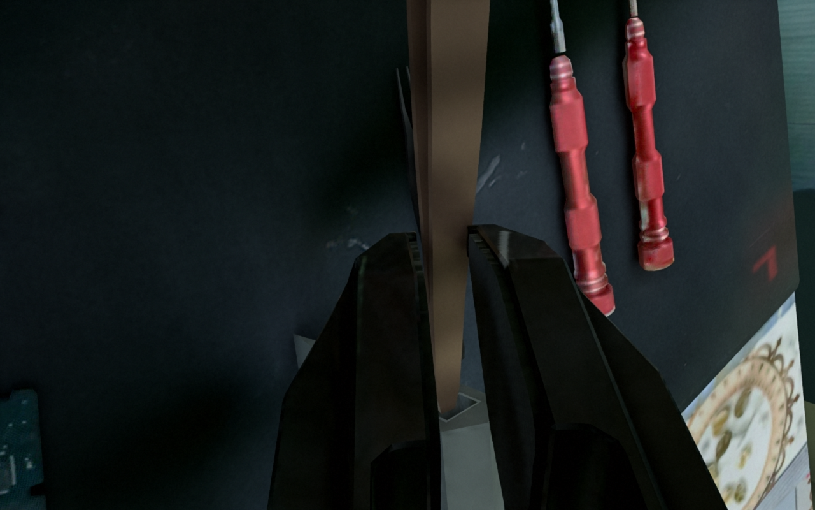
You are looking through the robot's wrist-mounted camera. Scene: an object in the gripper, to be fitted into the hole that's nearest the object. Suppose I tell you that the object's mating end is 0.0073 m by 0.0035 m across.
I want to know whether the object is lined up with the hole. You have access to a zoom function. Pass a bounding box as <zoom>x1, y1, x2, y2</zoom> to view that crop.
<zoom>310, 220, 540, 450</zoom>
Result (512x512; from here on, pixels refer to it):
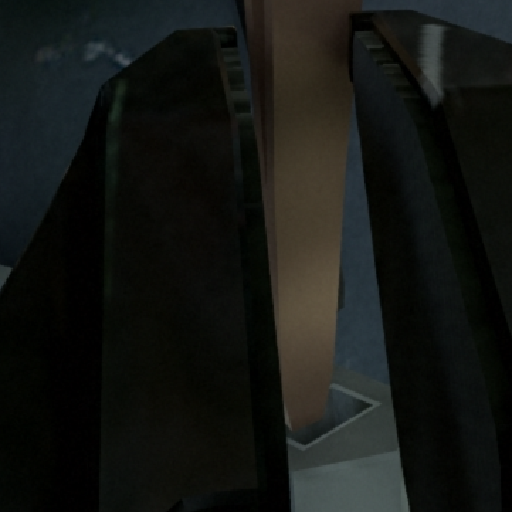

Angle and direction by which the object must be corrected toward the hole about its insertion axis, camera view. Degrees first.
15° counterclockwise

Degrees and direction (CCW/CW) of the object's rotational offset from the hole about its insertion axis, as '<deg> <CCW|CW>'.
15 CW

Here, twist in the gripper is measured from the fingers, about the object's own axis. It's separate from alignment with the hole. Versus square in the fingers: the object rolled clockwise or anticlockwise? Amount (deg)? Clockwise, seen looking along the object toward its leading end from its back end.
Anticlockwise, 27°

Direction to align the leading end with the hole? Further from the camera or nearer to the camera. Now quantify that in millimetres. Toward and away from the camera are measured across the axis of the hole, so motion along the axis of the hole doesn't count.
Further, 2.2 mm

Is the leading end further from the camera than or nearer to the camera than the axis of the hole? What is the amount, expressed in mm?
Nearer, 2.2 mm

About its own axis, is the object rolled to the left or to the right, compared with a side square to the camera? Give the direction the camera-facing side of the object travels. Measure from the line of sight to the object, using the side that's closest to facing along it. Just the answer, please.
Right

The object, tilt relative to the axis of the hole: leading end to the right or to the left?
Left

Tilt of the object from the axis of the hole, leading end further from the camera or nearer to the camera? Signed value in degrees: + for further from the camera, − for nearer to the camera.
17

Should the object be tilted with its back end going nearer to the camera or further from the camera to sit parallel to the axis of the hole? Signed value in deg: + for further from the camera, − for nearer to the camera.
17
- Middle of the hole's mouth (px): [319, 415]
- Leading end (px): [300, 416]
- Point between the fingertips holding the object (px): [300, 58]
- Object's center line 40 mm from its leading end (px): [301, 49]
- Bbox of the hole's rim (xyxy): [264, 387, 373, 445]
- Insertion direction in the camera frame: [0.09, 0.95, 0.29]
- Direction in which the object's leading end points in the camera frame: [0.03, 0.83, 0.56]
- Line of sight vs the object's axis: 43°
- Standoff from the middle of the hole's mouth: 1.3 mm
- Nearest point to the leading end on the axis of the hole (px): [318, 403]
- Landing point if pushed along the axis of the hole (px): [301, 429]
